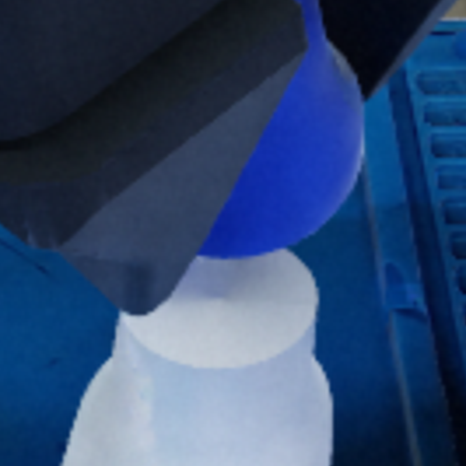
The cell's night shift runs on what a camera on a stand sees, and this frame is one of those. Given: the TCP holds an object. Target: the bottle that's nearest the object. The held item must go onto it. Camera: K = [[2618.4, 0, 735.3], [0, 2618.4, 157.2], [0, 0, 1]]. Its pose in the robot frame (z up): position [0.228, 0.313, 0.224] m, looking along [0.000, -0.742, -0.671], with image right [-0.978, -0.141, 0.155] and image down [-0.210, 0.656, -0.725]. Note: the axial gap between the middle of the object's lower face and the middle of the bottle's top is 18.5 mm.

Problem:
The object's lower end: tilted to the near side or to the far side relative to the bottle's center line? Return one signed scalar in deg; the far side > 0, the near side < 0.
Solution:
+14
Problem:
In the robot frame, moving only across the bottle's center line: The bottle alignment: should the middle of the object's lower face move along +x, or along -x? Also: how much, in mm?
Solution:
0 mm
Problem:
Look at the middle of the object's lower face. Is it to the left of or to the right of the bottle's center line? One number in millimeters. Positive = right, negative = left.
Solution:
0
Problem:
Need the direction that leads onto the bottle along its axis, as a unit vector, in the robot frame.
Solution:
[0.00, 0.00, -1.00]
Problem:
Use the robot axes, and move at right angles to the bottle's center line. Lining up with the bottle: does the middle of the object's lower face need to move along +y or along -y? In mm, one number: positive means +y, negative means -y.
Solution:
0
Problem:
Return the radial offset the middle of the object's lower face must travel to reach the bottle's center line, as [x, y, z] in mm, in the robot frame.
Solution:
[0.5, 0.1, 0.0]
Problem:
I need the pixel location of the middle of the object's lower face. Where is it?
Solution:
(231, 152)
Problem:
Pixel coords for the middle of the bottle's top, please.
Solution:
(221, 299)
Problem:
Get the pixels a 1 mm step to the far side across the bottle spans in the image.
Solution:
8.0
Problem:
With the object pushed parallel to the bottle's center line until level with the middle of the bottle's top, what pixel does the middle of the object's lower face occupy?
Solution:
(226, 300)
